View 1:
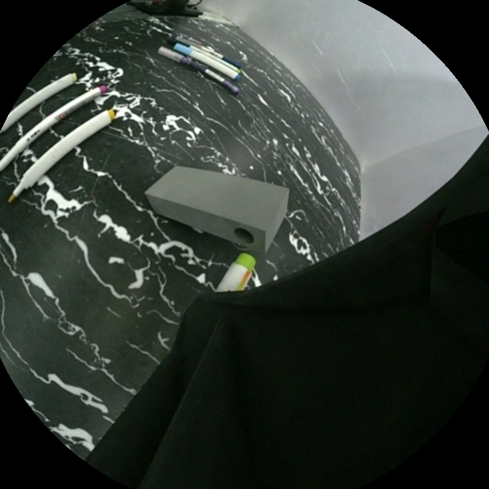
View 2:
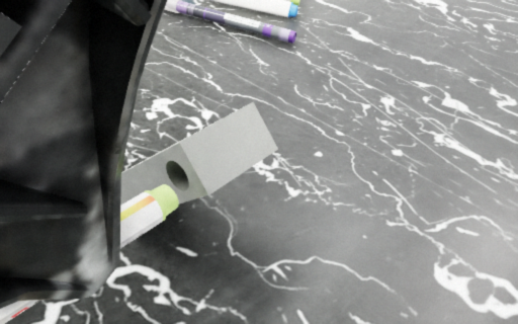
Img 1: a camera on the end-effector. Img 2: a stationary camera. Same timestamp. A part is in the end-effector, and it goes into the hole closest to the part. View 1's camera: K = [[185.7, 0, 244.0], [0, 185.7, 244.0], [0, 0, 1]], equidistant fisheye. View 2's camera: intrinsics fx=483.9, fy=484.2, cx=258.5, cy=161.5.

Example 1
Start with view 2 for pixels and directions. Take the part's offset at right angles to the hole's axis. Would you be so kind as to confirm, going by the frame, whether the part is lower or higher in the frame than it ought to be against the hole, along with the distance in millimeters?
Lower, 4 mm

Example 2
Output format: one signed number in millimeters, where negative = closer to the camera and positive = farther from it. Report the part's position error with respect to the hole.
-6
